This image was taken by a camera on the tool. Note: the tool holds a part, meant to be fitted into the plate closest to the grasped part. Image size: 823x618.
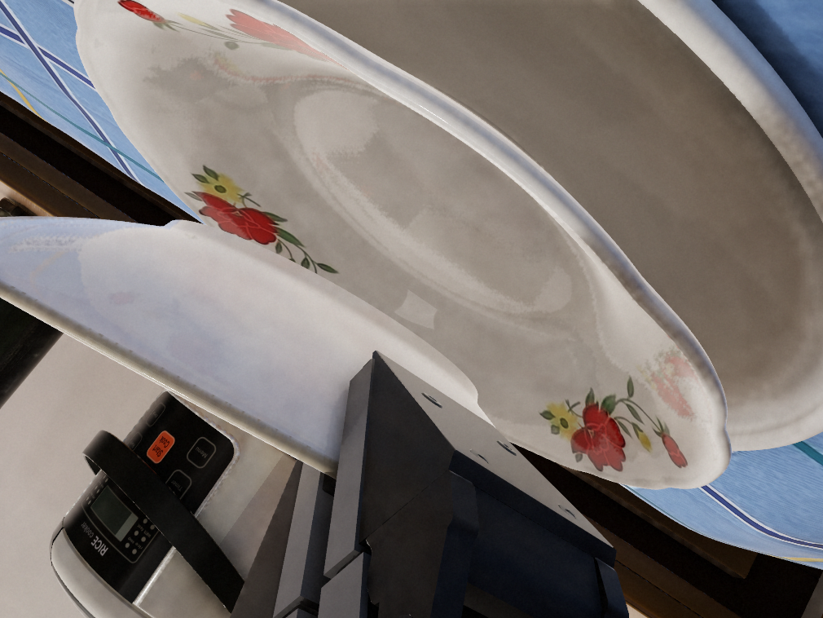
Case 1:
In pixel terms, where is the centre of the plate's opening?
(377, 289)

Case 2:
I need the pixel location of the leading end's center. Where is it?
(324, 319)

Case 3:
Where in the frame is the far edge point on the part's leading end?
(312, 338)

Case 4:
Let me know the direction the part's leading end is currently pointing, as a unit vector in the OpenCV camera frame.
[0.46, -0.86, 0.23]

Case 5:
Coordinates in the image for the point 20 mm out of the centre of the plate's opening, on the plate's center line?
(331, 351)

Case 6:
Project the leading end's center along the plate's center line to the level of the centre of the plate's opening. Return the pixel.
(348, 286)

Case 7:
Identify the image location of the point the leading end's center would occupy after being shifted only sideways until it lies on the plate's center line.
(351, 325)

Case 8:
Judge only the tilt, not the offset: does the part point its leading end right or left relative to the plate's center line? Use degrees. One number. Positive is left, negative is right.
7.0

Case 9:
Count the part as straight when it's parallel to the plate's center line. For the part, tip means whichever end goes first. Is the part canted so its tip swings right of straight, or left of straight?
Left

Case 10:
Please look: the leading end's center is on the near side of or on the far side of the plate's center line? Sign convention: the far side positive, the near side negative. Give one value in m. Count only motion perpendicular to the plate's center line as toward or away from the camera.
0.016

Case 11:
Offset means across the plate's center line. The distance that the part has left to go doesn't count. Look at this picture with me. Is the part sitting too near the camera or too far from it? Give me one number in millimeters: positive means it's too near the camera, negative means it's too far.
-16 mm

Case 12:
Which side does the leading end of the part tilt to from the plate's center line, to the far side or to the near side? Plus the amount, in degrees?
1.3° to the near side

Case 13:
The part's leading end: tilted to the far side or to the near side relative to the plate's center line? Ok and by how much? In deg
1.3° to the near side

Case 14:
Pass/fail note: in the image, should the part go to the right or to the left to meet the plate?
To the right
